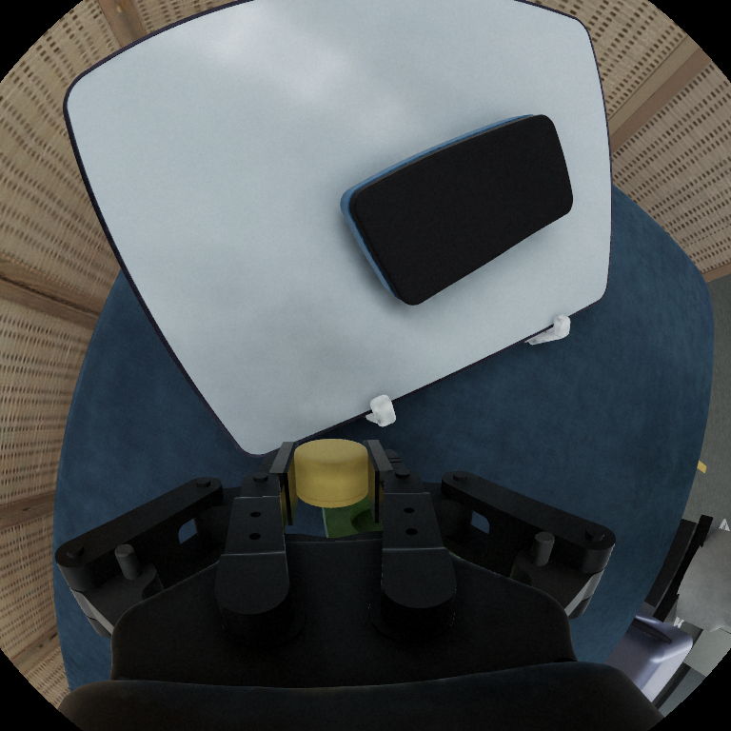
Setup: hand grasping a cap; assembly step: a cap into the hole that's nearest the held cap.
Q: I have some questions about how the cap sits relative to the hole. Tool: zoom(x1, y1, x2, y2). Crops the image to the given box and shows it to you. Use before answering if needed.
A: zoom(210, 370, 530, 690)
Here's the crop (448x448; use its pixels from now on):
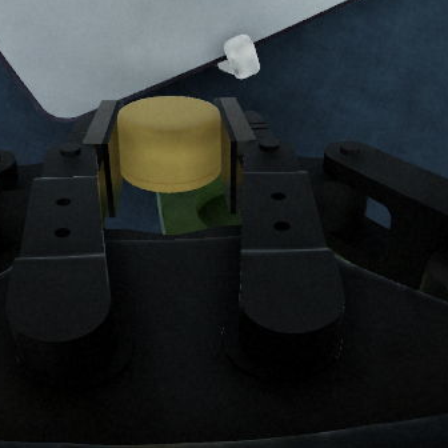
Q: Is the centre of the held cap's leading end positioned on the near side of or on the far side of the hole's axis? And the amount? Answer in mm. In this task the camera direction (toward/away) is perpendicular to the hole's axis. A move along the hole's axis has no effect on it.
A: 9.3 mm to the near side
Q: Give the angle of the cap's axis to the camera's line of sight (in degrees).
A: 62
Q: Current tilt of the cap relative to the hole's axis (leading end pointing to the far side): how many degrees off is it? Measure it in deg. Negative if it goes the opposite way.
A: -14
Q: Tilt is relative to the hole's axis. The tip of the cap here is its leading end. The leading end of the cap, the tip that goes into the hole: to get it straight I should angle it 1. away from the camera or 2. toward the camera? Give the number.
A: 1
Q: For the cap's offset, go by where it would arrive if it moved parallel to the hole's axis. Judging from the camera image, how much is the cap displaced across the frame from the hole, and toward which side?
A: 23.5 mm toward the left
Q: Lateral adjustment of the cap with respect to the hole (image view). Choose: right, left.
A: Right
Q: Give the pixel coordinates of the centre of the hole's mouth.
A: [242, 202]
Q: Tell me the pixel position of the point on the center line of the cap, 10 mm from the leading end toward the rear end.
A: [169, 138]
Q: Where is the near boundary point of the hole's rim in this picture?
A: [245, 238]
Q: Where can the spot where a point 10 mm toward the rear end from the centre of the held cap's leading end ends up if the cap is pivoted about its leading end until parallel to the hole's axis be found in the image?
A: [169, 142]
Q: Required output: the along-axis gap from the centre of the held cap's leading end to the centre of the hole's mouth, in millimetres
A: 25.0
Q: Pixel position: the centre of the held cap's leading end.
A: [170, 167]
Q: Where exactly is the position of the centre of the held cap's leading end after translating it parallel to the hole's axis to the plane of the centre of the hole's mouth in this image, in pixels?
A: [174, 220]
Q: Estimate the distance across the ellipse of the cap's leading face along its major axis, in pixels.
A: 101
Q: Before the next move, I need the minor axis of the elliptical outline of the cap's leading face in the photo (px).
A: 47
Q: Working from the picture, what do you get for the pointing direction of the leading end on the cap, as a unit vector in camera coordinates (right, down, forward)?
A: [0.00, 0.99, 0.10]
